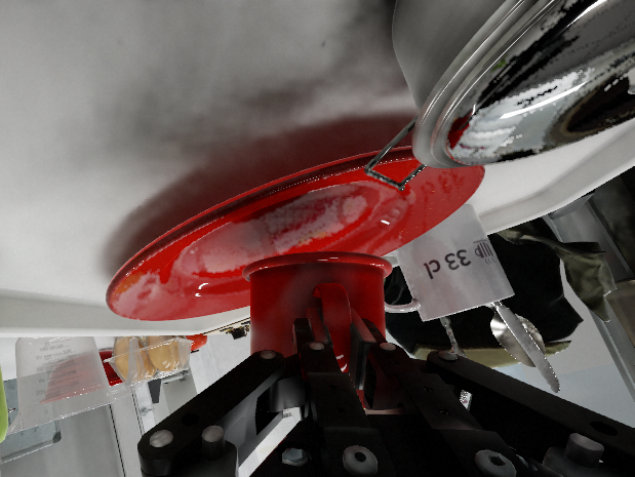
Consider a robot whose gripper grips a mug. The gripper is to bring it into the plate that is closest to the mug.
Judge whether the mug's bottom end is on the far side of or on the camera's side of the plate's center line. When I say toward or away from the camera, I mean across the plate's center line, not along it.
Camera's side

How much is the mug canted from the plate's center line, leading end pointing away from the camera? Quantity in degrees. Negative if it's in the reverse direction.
0

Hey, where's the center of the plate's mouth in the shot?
[290, 264]

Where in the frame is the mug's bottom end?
[314, 267]

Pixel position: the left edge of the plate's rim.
[148, 315]

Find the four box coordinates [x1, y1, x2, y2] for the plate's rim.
[124, 161, 476, 316]

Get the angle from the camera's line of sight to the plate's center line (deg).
77°

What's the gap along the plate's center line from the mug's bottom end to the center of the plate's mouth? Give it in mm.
15 mm

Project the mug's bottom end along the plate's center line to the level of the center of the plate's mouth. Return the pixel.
[306, 246]

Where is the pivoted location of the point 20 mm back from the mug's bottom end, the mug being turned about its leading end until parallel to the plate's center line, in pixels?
[324, 297]

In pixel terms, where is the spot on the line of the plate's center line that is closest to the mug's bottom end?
[297, 283]
